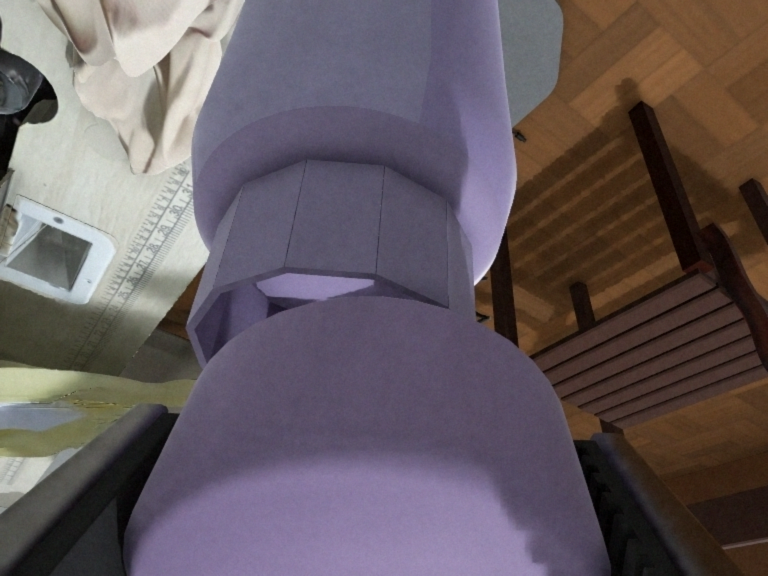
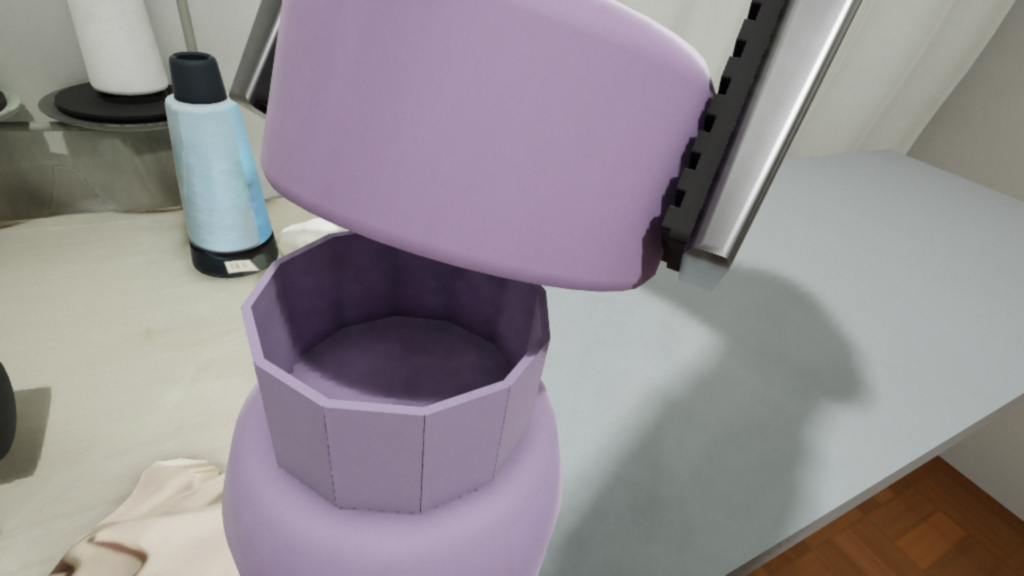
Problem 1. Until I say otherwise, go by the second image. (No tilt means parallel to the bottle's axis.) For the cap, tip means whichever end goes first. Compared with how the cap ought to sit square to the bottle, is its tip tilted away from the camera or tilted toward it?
Toward it

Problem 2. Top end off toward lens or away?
away

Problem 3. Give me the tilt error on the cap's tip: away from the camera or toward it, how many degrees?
Toward the camera, 17°

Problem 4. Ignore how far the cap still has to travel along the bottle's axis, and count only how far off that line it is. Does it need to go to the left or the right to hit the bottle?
left

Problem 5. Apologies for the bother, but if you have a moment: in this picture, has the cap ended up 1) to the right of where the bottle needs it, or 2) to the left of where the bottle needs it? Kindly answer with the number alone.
1

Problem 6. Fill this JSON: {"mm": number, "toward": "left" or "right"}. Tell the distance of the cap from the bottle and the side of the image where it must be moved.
{"mm": 9, "toward": "left"}

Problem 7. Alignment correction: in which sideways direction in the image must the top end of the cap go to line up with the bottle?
Left

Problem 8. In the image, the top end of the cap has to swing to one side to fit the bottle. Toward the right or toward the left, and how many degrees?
Toward the left, 11°

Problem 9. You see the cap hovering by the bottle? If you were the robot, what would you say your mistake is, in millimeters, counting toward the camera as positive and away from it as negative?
+2 mm

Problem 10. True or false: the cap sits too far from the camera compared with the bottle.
False

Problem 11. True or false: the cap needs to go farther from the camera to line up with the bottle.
True
